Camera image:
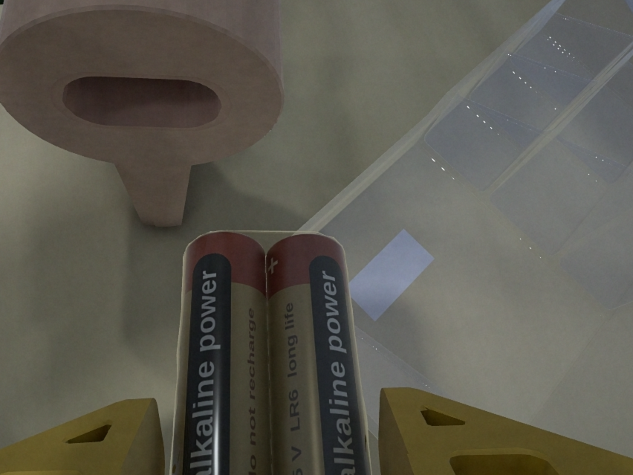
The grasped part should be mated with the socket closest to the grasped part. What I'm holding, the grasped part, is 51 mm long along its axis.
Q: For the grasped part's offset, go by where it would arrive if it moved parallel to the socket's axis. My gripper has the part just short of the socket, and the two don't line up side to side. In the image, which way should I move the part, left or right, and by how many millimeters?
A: Left, 24 mm
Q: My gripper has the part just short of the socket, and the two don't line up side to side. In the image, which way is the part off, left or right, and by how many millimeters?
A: Right, 24 mm
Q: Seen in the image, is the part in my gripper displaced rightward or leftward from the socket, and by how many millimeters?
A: Rightward, 24 mm
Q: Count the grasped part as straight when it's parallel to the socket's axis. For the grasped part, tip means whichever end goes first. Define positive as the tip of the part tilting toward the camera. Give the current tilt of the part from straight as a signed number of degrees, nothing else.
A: -13.0
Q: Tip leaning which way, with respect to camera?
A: Away from the camera.
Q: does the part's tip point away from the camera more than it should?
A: yes
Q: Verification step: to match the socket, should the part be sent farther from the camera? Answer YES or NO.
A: YES
